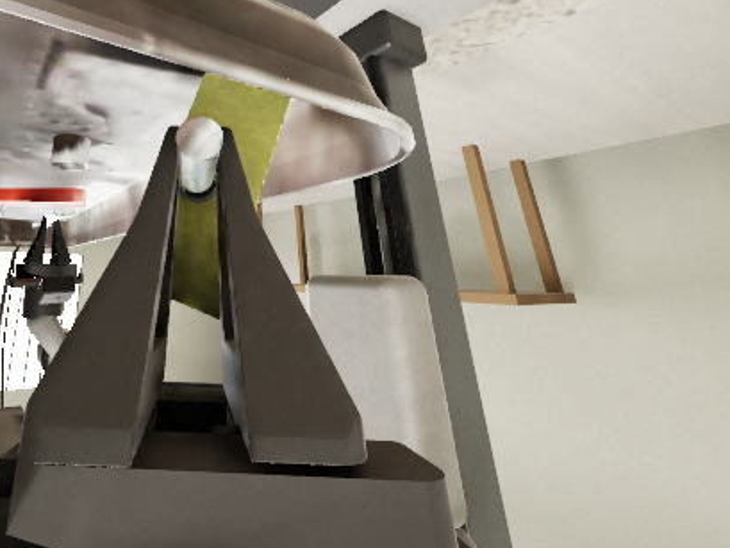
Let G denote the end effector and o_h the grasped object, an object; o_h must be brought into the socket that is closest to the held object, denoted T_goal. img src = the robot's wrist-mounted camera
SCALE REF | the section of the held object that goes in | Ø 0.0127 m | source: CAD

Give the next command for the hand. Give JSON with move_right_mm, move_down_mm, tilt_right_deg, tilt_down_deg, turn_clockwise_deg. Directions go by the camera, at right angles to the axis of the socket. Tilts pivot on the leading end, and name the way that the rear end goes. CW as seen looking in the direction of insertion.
{"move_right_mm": 0.2, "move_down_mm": 0.1, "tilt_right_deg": -5, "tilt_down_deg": 2, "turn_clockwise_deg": 0}
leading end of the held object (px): [197, 178]
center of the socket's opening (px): [198, 180]
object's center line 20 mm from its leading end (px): [198, 161]
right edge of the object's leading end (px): [212, 178]
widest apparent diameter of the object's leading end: 31 px
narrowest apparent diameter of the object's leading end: 30 px
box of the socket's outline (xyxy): [180, 162, 216, 198]
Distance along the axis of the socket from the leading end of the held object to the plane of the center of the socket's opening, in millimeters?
Hard to tell when looking along the axis: probably 0 to 8 mm. A side view would settle it.
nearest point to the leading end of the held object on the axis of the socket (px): [197, 178]
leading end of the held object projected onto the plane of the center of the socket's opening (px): [197, 180]
